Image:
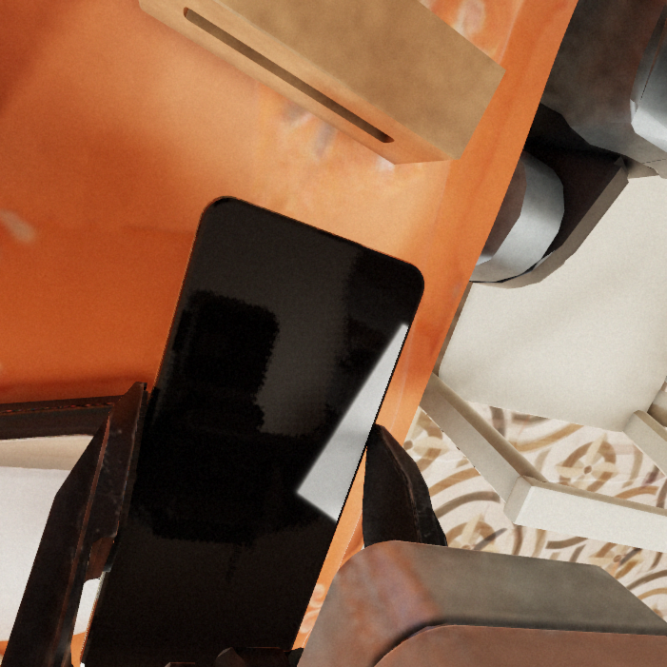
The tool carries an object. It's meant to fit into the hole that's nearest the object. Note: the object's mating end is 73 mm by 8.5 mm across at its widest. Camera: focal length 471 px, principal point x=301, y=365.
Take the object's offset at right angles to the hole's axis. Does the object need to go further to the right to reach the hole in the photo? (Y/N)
N

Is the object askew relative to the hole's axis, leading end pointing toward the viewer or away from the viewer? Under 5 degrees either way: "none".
none

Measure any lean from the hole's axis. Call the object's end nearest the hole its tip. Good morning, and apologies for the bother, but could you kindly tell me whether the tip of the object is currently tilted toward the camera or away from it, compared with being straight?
Away

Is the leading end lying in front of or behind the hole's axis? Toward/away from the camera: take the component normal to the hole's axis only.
In front

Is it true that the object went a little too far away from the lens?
No

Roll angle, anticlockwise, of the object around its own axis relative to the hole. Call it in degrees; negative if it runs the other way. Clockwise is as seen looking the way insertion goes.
-1

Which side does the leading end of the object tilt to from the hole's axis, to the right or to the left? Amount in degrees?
Left, 7 degrees

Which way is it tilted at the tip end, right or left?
left

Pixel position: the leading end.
x=327, y=231

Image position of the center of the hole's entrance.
x=296, y=82

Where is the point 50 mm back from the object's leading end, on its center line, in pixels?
x=277, y=387

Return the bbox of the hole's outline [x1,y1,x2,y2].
[183, 4, 397, 143]

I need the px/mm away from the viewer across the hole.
0.9

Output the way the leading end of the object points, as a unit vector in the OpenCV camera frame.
[0.31, -0.93, -0.18]

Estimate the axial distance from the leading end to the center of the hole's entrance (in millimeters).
38.0 mm

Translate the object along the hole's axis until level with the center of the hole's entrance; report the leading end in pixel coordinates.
x=388, y=104
